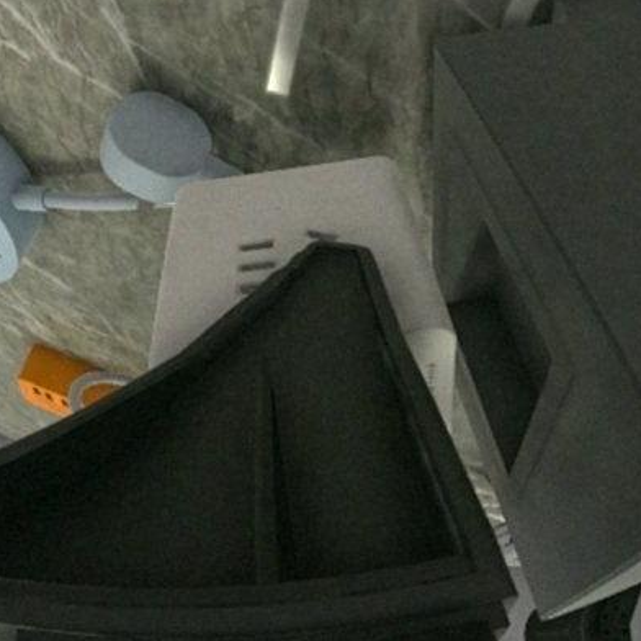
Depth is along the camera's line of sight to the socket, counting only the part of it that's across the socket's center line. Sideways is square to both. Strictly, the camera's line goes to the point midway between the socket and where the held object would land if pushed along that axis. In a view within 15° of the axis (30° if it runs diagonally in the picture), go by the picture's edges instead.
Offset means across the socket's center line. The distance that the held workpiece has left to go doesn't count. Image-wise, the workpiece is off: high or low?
High
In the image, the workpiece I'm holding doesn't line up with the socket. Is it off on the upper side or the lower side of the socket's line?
upper
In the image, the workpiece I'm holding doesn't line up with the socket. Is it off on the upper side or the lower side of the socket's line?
upper
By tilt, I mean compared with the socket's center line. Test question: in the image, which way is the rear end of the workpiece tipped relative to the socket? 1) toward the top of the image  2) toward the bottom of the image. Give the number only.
1
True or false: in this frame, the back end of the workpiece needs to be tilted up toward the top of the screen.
False
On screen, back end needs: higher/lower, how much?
Lower, 2°
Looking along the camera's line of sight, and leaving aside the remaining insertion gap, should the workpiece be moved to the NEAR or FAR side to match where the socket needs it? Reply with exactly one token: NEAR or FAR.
NEAR
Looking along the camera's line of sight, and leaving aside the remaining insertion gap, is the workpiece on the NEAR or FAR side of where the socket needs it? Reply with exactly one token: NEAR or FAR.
FAR
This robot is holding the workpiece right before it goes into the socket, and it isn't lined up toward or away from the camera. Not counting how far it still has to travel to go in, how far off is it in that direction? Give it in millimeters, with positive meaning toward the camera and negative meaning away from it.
-7.9 mm
